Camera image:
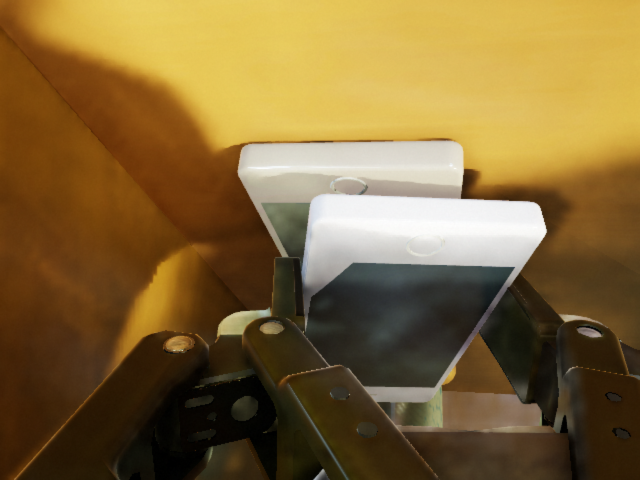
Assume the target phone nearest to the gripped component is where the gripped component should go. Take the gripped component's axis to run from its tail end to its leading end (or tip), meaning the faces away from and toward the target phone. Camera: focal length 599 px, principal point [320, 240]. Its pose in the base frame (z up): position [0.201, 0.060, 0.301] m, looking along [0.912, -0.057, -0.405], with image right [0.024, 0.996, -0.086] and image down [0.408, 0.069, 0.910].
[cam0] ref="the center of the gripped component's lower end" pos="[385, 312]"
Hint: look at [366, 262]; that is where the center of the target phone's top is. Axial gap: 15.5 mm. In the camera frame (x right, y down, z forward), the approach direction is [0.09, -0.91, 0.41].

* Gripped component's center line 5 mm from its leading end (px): [386, 328]
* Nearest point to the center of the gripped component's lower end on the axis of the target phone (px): [363, 311]
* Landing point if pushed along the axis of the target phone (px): [387, 263]
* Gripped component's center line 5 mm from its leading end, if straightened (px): [384, 329]
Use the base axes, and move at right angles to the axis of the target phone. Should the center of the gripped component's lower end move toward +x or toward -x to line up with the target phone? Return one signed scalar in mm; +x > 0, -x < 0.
0.4
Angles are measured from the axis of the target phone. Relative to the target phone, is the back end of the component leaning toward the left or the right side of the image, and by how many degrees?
Toward the right side, 6 degrees
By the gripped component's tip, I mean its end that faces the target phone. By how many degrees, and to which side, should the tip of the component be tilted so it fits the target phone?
6° to the right
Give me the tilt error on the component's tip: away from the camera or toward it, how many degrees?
Away from the camera, 11°
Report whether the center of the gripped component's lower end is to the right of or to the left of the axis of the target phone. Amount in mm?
Right, 6.3 mm
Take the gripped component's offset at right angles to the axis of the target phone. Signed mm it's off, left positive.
-6.3 mm
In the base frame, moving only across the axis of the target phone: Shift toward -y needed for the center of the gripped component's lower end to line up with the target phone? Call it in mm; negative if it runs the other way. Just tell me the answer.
6.3
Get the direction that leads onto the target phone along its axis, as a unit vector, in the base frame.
[0.00, 0.00, -1.00]
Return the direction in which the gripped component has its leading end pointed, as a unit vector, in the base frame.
[0.19, -0.10, -0.98]
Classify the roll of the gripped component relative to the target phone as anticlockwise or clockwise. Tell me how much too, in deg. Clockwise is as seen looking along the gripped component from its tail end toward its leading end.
Clockwise, 14 degrees
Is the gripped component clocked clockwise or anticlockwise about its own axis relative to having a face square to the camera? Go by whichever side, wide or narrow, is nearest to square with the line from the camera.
Clockwise
